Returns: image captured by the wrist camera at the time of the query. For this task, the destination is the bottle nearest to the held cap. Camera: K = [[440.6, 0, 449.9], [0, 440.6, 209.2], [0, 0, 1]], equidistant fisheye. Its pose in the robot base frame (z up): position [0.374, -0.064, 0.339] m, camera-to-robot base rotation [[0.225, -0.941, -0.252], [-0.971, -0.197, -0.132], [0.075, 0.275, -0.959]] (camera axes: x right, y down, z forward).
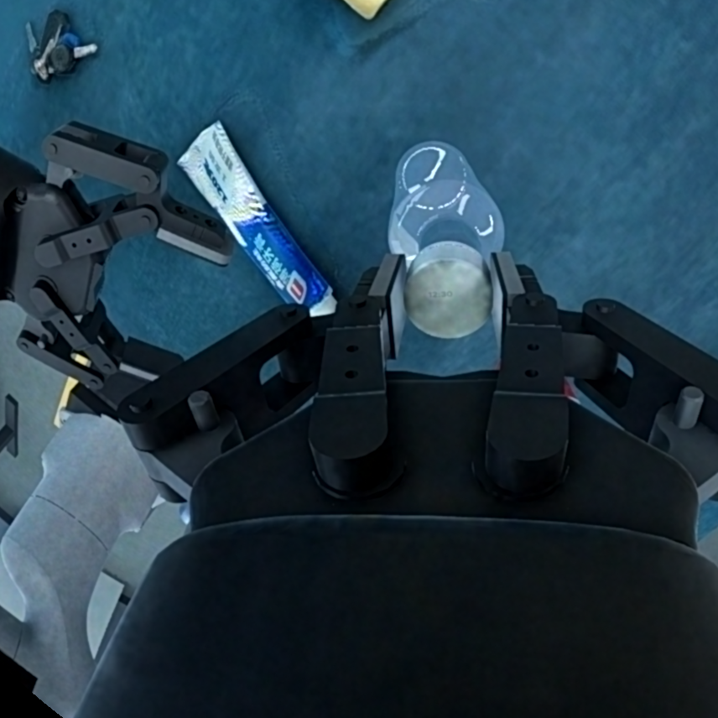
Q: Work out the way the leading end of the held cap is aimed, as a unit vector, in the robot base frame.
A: [0.03, -0.08, -1.00]

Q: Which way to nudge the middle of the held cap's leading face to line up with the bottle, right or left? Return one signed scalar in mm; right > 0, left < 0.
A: 3

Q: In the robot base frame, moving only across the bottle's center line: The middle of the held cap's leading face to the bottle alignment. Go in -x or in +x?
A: +x

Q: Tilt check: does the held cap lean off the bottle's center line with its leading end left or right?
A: right

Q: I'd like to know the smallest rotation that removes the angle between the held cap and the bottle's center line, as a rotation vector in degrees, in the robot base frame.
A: [5, 2, 0]

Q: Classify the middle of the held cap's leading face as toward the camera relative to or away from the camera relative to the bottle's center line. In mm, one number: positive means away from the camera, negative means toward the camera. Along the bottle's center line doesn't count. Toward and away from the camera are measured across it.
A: 2

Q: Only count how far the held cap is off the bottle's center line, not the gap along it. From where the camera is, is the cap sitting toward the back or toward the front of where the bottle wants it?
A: back
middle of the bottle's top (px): x=451, y=258
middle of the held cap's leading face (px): x=448, y=279
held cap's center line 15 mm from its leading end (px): x=448, y=298
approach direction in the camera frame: [-0.07, -0.27, 0.96]
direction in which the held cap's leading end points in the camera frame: [0.01, -0.29, 0.96]
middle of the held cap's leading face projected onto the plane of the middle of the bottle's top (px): x=446, y=263
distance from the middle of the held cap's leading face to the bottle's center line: 3 mm
